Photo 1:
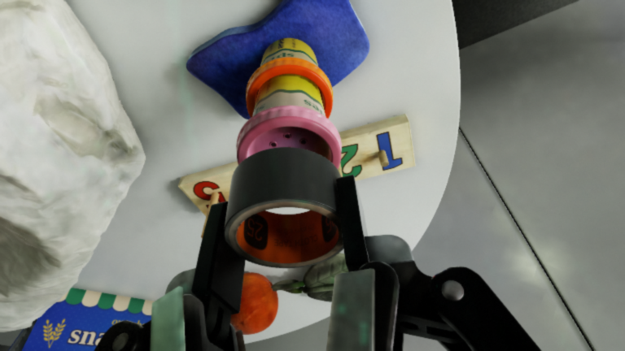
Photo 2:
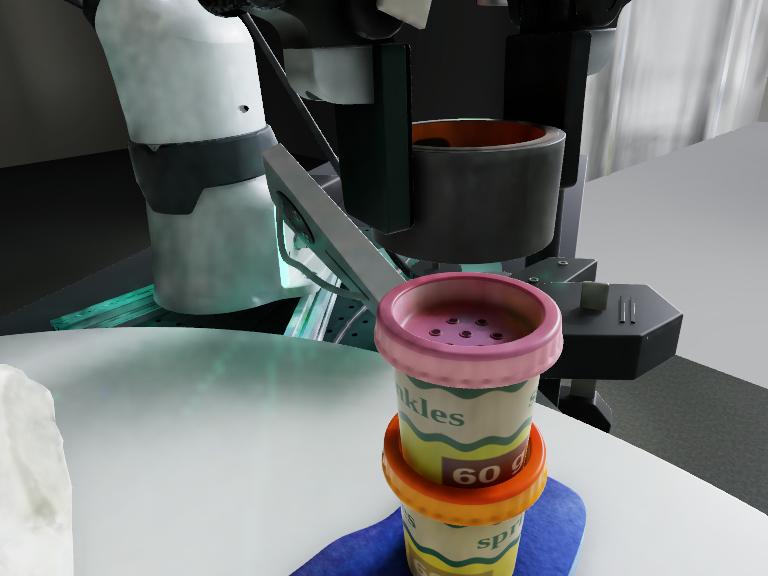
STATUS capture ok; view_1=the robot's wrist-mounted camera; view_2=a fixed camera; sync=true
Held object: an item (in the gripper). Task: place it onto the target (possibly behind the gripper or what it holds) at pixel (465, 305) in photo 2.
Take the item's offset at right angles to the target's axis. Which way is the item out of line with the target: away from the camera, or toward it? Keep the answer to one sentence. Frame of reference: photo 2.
It is out of line away from the camera.
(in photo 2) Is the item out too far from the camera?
Yes
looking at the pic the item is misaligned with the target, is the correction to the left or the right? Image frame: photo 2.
to the right
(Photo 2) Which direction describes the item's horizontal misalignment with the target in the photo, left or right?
Left
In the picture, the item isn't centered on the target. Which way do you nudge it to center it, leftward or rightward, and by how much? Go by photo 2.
Rightward, 2 mm
